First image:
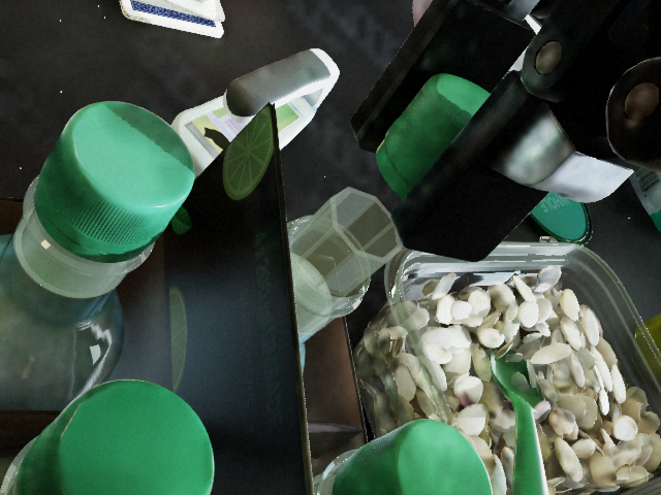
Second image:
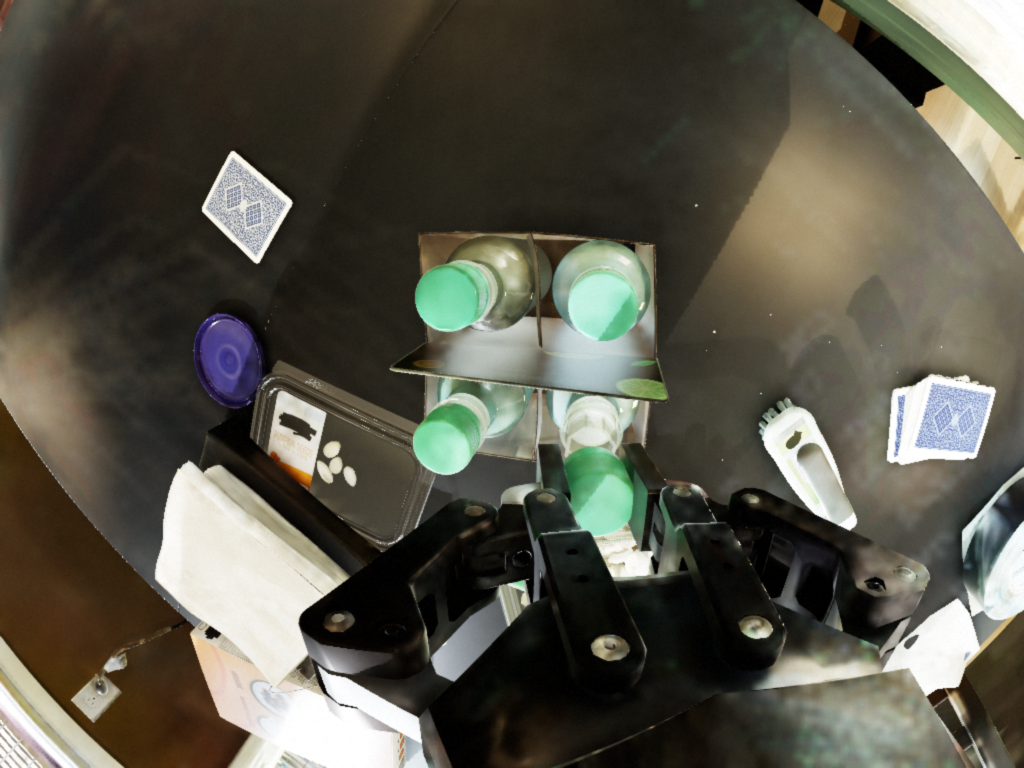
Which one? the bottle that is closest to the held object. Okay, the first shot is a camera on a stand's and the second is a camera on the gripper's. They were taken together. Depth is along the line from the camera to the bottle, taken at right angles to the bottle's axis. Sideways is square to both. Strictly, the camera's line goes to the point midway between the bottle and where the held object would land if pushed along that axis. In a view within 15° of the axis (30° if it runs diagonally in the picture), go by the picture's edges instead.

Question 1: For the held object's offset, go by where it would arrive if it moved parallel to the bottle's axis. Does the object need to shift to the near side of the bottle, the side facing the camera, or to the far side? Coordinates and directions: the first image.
near

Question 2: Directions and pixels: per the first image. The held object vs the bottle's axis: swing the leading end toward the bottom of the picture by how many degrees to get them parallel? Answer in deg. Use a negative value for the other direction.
-8

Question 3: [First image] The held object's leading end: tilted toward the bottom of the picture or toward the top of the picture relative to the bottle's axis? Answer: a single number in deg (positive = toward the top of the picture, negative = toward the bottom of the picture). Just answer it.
-8

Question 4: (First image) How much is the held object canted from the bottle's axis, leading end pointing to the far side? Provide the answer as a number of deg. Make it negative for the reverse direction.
-5

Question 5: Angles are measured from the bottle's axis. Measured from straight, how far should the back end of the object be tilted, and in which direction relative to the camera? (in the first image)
5°, toward the camera
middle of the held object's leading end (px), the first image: (424, 181)
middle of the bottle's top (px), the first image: (366, 224)
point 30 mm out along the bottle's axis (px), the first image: (455, 143)
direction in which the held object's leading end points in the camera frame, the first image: [-0.50, 0.64, 0.59]
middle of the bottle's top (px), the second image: (590, 450)
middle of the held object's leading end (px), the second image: (590, 478)
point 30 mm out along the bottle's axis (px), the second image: (588, 487)
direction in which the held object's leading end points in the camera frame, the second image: [0.01, -0.26, 0.97]
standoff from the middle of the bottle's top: 17.0 mm
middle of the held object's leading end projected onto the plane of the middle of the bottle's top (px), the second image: (591, 458)
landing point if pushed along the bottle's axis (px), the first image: (376, 224)
